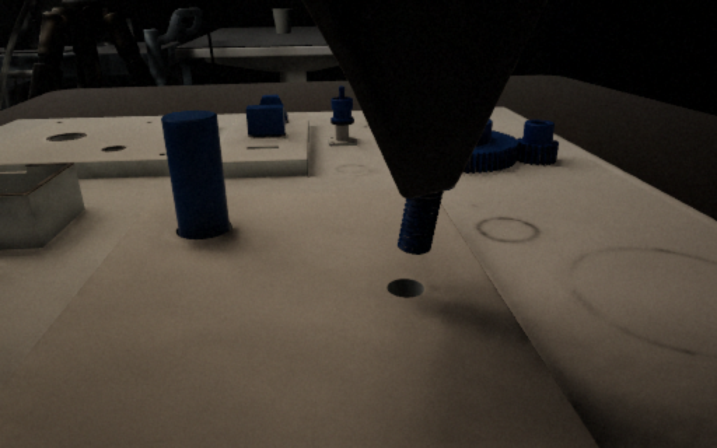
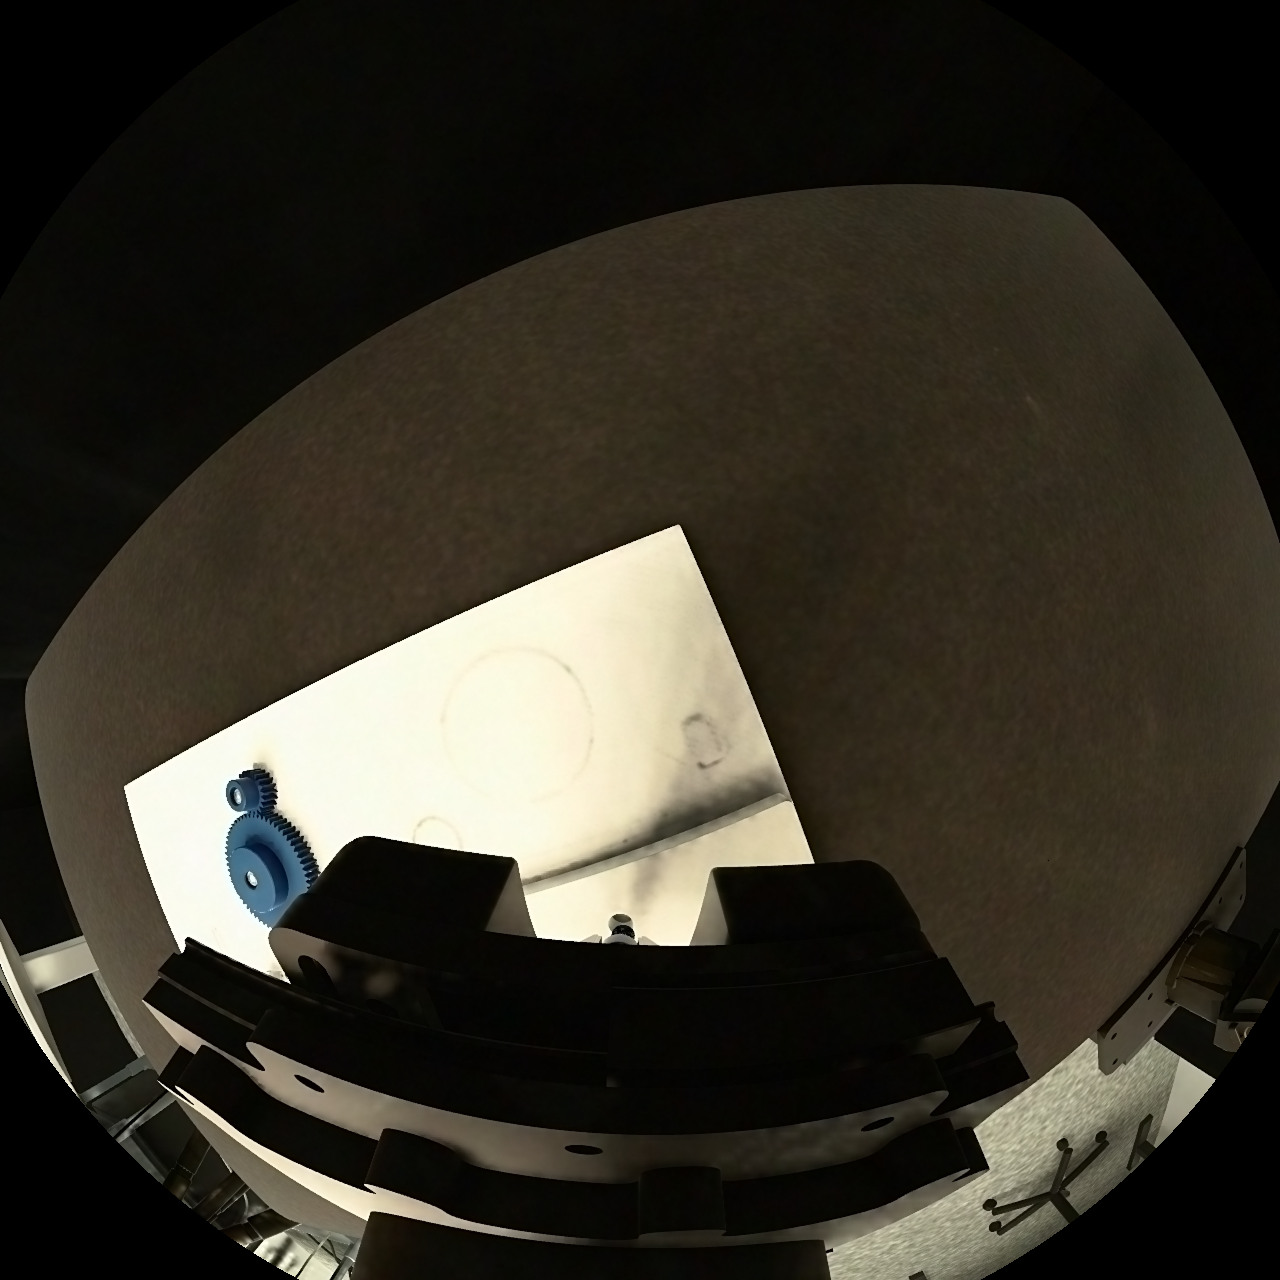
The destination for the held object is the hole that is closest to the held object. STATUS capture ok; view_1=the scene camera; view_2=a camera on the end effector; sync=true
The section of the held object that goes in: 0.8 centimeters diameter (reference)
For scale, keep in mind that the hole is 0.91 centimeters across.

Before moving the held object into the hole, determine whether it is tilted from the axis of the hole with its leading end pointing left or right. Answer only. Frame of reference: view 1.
Left
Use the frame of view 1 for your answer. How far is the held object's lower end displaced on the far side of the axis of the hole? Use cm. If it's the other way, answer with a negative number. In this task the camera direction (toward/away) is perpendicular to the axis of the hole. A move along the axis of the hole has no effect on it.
-0.2
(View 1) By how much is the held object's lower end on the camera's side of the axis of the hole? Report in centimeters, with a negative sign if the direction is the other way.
+0.2
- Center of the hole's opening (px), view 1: (405, 287)
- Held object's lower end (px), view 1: (413, 246)
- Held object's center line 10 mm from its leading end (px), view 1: (421, 209)
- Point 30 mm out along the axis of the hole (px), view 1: (409, 173)
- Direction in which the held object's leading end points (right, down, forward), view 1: [-0.13, 0.89, 0.44]
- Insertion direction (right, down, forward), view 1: [0.01, 0.92, 0.39]
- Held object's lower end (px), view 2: (623, 934)
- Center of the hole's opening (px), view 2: (620, 924)
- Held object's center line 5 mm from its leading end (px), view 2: (622, 939)
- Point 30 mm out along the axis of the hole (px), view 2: (613, 963)
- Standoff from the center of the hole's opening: 1.3 cm
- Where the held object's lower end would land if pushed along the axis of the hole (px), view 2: (625, 920)
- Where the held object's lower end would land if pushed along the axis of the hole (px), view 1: (412, 292)
